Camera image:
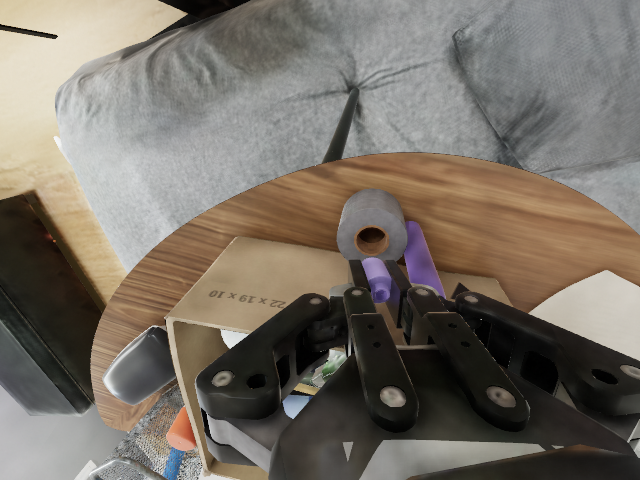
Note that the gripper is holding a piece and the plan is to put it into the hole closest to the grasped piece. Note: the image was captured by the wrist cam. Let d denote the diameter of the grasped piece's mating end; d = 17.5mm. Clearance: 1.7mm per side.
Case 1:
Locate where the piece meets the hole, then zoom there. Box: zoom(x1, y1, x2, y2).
zoom(300, 180, 430, 310)
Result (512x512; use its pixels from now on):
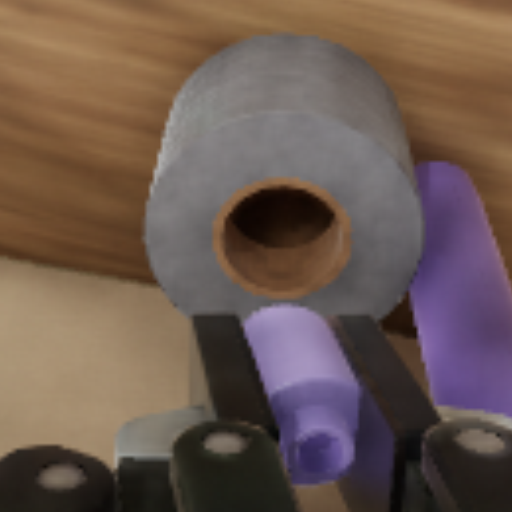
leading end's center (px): (281, 349)
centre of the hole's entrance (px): (281, 239)
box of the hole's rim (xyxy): [222, 186, 342, 290]
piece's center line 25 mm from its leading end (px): (315, 452)
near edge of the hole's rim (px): (282, 186)
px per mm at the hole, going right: 5.8
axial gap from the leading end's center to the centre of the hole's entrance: 34 mm
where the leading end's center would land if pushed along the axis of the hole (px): (282, 239)
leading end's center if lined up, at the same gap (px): (279, 349)
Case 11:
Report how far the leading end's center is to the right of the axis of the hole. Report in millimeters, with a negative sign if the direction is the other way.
0
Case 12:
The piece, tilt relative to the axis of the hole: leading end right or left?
left
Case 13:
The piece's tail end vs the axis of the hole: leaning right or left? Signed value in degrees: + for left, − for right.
-10
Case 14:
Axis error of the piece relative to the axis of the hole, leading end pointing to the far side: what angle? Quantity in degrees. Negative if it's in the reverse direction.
2
